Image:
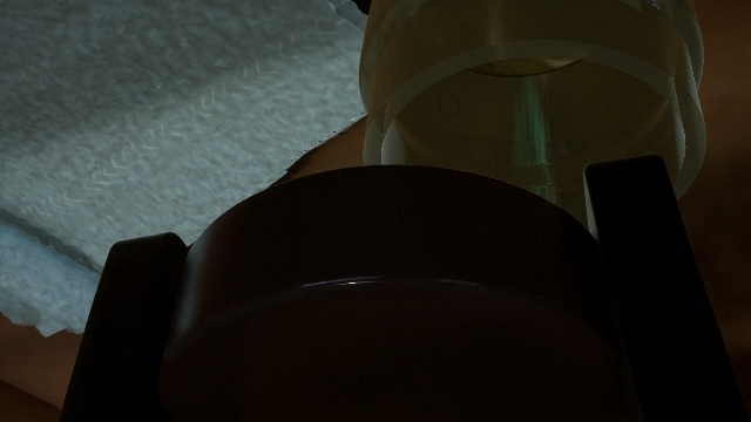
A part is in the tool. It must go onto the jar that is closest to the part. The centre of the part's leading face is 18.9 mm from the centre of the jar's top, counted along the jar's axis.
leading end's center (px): (394, 310)
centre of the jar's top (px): (527, 167)
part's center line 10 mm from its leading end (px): (394, 398)
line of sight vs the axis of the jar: 51°
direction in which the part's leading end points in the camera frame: [0.02, -0.75, 0.66]
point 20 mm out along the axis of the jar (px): (532, 322)
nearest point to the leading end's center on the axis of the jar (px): (532, 313)
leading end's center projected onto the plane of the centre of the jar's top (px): (407, 169)

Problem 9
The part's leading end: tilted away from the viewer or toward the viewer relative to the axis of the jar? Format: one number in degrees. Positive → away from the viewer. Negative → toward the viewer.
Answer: +5

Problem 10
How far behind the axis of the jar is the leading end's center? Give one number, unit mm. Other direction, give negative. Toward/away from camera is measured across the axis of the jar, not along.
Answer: +0.8

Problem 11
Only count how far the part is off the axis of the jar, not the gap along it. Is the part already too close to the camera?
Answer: No

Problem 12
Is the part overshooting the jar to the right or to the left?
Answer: left
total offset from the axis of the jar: 14.1 mm
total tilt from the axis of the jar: 7°
